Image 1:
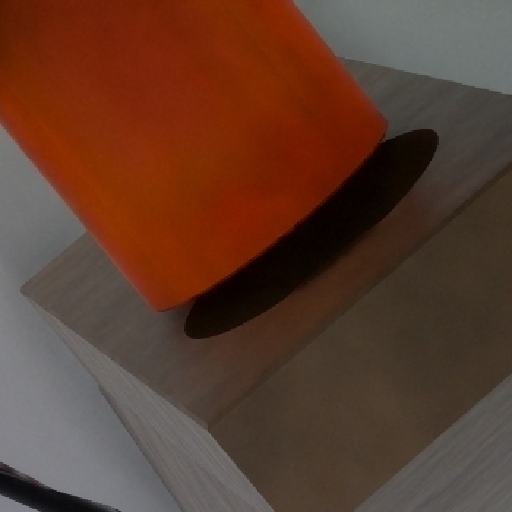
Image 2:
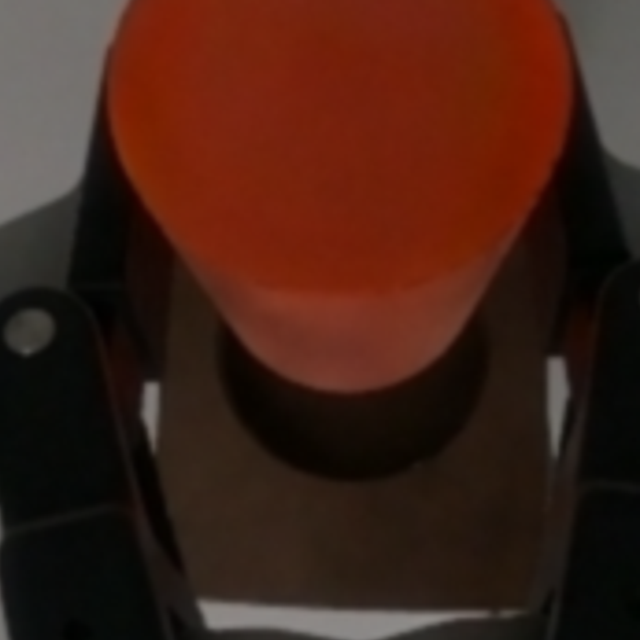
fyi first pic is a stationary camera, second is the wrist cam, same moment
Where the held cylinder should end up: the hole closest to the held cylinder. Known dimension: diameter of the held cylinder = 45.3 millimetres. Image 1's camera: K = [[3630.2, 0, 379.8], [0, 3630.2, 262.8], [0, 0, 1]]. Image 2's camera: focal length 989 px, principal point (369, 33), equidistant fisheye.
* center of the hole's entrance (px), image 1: (310, 232)
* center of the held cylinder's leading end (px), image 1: (270, 216)
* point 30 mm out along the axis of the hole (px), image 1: (183, 75)
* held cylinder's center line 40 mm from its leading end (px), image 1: (103, 8)
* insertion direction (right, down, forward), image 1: [0.61, 0.75, 0.25]
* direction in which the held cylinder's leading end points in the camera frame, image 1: [0.61, 0.77, 0.19]
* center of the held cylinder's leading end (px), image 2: (347, 262)
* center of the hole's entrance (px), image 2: (352, 346)
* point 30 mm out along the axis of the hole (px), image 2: (348, 326)
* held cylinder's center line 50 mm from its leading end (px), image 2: (343, 168)
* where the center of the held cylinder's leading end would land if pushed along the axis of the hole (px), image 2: (347, 264)
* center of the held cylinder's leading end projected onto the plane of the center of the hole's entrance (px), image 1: (281, 229)
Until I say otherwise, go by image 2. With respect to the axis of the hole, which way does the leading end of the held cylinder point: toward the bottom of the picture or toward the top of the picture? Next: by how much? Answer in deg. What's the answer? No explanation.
down, 3°
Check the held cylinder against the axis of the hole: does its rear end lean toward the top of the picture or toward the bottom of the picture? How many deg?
up, 3°
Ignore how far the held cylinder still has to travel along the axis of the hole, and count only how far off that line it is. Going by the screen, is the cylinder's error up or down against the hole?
The error is up on the screen.
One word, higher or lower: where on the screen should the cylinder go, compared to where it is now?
lower
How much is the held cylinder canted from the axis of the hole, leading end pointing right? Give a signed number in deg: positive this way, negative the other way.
-1
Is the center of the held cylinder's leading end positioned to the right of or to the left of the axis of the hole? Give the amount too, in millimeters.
left, 1 mm
